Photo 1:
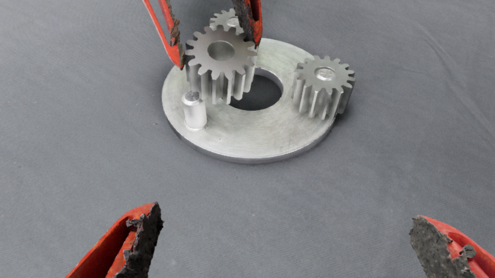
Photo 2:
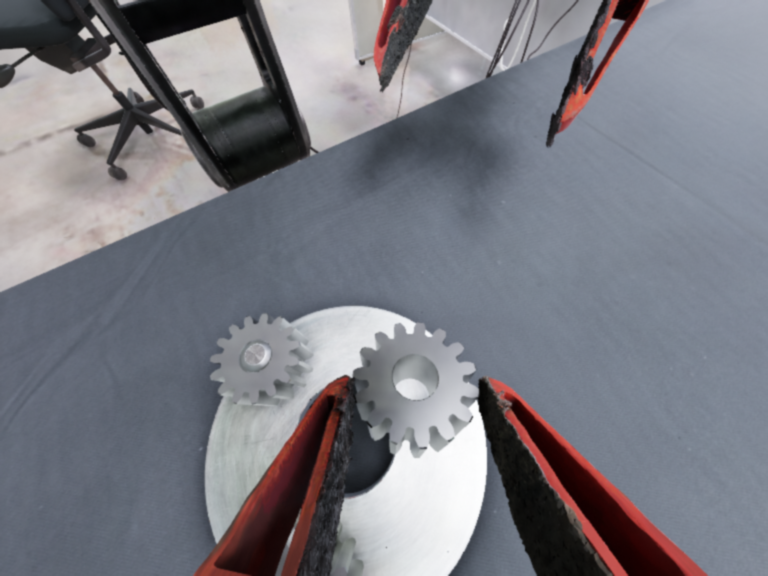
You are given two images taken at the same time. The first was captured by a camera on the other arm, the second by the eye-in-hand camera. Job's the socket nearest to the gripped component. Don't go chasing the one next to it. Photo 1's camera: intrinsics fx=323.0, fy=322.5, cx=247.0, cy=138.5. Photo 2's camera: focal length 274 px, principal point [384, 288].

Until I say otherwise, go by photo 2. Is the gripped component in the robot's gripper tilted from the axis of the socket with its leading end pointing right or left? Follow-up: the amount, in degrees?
0°
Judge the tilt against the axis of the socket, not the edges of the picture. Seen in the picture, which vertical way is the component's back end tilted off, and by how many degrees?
Up, 13°
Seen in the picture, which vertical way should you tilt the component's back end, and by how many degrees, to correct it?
Down, 13°
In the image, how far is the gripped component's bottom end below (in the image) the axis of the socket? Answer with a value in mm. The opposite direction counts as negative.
-15.8
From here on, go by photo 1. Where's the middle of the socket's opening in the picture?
[250, 87]
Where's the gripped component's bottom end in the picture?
[220, 77]
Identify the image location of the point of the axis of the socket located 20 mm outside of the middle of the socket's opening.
[251, 66]
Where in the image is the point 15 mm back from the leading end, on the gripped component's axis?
[220, 62]
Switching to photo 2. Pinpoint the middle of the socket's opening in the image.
[345, 435]
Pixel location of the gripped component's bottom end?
[410, 397]
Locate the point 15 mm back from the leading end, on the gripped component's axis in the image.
[413, 385]
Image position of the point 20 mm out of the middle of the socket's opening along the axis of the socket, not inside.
[338, 438]
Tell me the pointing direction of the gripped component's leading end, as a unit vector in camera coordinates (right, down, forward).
[0.02, 0.60, 0.80]
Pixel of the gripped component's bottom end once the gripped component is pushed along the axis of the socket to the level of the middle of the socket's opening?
[406, 400]
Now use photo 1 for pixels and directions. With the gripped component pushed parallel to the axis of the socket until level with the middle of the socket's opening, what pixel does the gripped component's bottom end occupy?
[222, 112]
